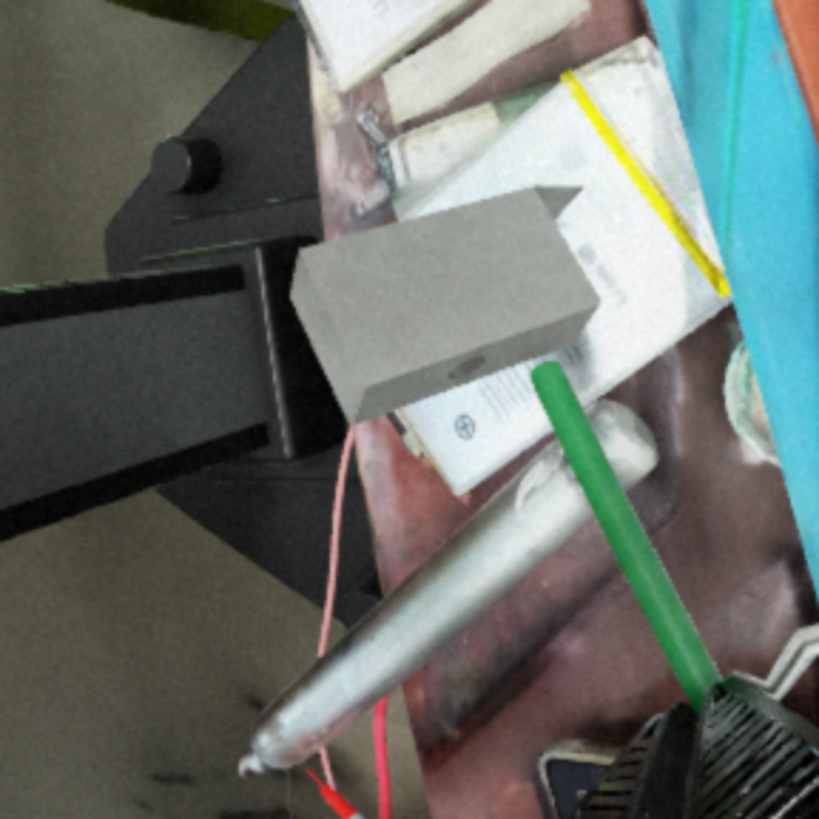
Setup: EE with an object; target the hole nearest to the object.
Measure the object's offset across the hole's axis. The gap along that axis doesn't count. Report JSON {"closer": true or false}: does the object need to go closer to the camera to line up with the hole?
{"closer": false}
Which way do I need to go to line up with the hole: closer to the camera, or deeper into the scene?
Deeper into the scene.
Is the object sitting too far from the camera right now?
No
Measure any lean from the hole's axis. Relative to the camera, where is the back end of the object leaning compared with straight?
Toward the camera
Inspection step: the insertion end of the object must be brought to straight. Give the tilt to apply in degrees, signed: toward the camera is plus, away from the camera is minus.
10°
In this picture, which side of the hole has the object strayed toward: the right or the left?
It has strayed toward the right.
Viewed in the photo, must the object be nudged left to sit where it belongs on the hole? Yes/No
Yes
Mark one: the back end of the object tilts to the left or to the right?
left
